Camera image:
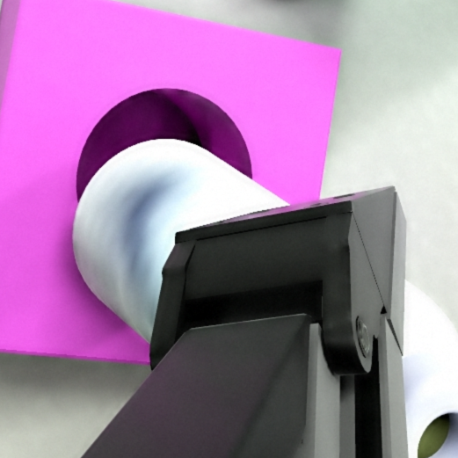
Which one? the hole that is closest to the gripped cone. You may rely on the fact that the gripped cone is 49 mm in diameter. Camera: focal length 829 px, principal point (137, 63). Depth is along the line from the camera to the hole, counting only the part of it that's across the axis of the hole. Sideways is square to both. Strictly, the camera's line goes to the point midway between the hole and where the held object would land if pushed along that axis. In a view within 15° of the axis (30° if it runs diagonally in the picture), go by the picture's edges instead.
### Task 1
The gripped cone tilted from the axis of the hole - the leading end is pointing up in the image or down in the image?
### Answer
Up
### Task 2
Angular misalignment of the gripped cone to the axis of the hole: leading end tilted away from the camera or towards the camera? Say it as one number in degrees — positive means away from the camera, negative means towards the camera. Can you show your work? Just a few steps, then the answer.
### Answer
If it were straight, the gripped cone would be seen about 20° from end-on
It's seen about 27° from end-on
Its back end leans 27 - 20 = 7° away from the camera, so its leading end points towards the camera
=> -7
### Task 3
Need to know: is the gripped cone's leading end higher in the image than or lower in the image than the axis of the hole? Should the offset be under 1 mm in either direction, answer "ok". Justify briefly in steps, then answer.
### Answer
Leading end at (156, 225), hole at (167, 181)
Gap along the axis ≈ 9.7 mm
Pushed straight in, it lands at (145, 220)
Its miss has a component of 44.2 px down in the image
Scale that way ≈ 3.53 px/mm
Offset = 44.2 / 3.53 = 12.5 mm
=> Lower
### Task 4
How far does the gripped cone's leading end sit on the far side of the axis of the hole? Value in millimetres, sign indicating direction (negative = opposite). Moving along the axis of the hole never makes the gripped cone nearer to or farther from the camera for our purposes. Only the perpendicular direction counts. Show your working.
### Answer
Leading end at (156, 225), hole at (167, 181)
Gap along the axis ≈ 9.7 mm
Pushed straight in, it lands at (145, 220)
Its miss has a component of 5.2 px towards the camera
Scale that way ≈ 3.3 px/mm
Offset = 5.2 / 3.3 = 1.6 mm
=> -1.6
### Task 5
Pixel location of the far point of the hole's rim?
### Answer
(245, 214)
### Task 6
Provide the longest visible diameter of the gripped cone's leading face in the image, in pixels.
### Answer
178
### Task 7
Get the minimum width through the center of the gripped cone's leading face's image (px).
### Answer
158
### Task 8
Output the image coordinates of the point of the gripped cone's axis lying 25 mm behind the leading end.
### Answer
(193, 253)
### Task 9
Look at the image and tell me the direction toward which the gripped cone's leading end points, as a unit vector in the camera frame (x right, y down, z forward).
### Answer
[-0.34, -0.09, 0.94]
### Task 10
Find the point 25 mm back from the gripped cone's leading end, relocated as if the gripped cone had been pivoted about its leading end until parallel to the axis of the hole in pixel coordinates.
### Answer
(188, 241)
